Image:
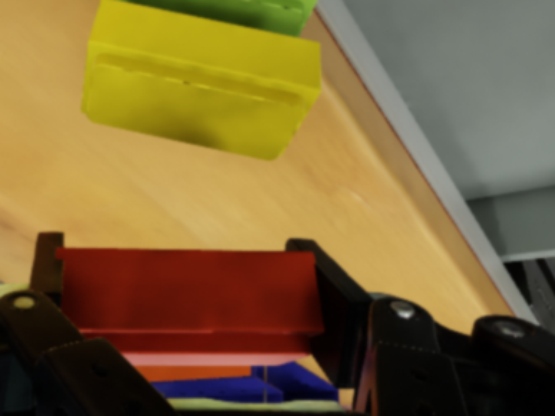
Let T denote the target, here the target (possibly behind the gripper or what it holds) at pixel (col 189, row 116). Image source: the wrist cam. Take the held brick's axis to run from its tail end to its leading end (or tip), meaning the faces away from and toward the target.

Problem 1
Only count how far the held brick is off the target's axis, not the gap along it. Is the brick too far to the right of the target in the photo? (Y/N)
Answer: Y

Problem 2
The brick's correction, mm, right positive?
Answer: -1.8 mm

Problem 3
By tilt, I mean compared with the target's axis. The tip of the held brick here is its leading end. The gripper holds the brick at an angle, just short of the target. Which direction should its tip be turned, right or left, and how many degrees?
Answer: Right, 11.3 degrees

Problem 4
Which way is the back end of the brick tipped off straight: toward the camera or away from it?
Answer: The back end is tipped away from the camera.

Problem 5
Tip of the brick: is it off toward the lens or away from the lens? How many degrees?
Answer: Toward the lens, 10.7°

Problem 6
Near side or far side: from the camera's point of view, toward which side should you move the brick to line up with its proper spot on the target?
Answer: Near side
